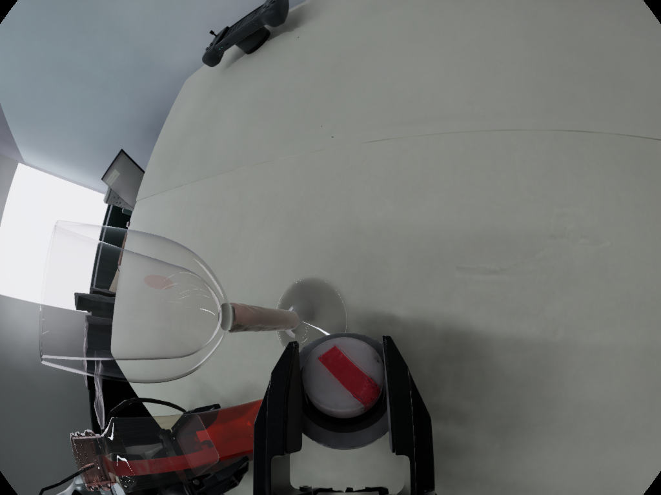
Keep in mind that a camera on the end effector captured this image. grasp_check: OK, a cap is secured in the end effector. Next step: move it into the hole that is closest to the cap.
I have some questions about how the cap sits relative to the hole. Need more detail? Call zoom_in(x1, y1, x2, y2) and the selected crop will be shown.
zoom_in(260, 320, 410, 470)
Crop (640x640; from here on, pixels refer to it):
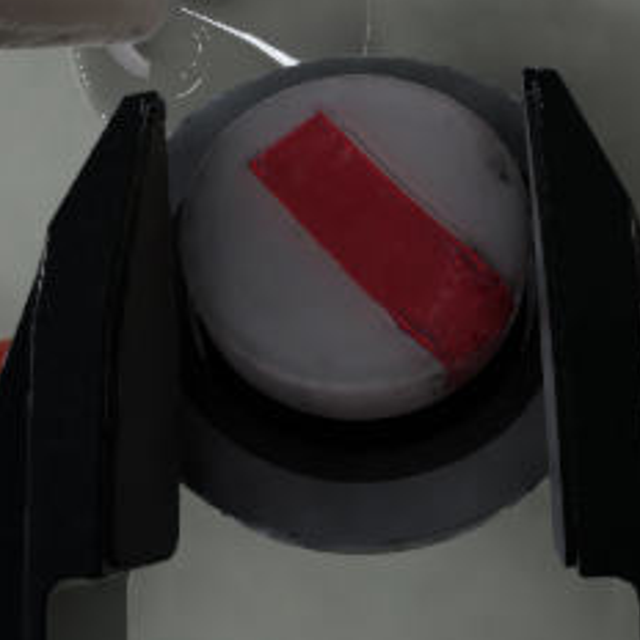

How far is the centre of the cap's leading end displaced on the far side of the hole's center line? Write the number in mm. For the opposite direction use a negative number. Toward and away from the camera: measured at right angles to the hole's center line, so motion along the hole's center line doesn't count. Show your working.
Leading end at (359, 264), hole at (362, 284)
Gap along the axis ≈ 2.7 mm
Pushed straight in, it lands at (359, 270)
Its miss has a component of 14.2 px away from the camera
Scale that way ≈ 7.62 px/mm
Offset = 14.2 / 7.62 = 1.9 mm
So: +1.9

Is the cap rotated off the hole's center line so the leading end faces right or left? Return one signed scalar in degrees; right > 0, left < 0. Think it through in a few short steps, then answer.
Leading end at (359, 264)
10 mm back along its center line: (356, 237)
If it were straight, that would be at (358, 238)
The difference has a component of 1.7 px left
At about 9.01 px/mm, that's 1.7 / 9.01 = 0.2 mm
Its back end leans asin(0.2 / 10) = 1° that way, so its leading end points right
So: +1
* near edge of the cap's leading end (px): (367, 419)
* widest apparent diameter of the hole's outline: 348 px
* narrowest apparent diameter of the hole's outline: 318 px
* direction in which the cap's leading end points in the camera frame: [0.08, 0.72, 0.69]
